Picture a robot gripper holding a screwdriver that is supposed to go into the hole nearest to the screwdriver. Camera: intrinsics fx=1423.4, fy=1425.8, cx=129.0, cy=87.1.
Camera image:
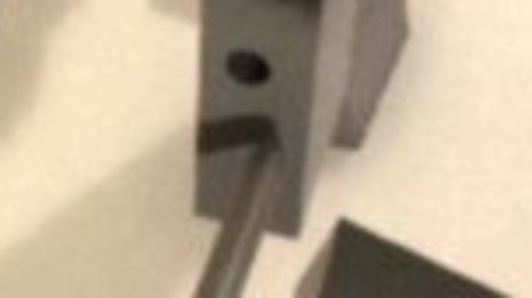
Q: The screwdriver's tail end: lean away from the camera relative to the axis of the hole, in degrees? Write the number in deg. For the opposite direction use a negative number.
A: -1
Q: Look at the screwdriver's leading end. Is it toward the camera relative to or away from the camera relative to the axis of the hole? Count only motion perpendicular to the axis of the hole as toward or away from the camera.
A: away
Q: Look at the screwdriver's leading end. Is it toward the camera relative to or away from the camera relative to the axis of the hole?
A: away
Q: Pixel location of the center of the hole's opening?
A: (247, 68)
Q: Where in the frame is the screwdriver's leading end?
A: (279, 130)
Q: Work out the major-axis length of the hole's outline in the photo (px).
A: 46 px
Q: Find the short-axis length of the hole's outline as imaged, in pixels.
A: 33 px
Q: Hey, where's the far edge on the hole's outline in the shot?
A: (242, 83)
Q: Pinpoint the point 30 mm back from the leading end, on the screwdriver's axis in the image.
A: (220, 284)
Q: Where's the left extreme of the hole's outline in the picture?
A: (226, 60)
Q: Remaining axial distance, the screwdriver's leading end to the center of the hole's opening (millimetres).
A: 2.0 mm
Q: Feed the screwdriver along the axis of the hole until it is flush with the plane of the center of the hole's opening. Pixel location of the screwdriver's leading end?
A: (282, 121)
